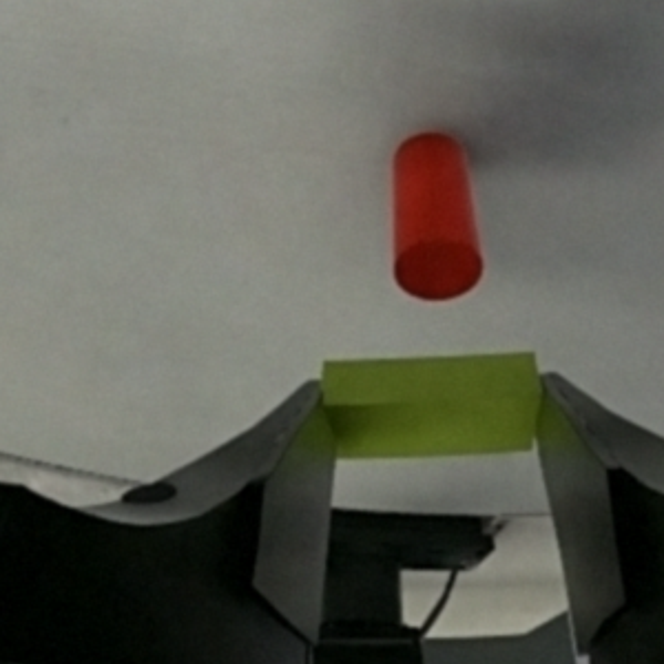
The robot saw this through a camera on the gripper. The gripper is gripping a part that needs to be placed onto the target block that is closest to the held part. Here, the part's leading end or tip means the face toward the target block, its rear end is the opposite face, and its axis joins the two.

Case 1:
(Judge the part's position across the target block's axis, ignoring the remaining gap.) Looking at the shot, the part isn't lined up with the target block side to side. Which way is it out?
Left

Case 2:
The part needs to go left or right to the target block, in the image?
Right

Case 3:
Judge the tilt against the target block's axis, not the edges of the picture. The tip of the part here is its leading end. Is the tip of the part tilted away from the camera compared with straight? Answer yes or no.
yes

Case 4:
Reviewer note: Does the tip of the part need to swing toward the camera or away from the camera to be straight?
The tip needs to swing 2° toward the camera.

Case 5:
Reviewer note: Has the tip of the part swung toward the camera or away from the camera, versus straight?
The tip has swung 2° away from the camera.

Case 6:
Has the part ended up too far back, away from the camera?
Yes

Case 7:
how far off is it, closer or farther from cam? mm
farther, 10.5 mm
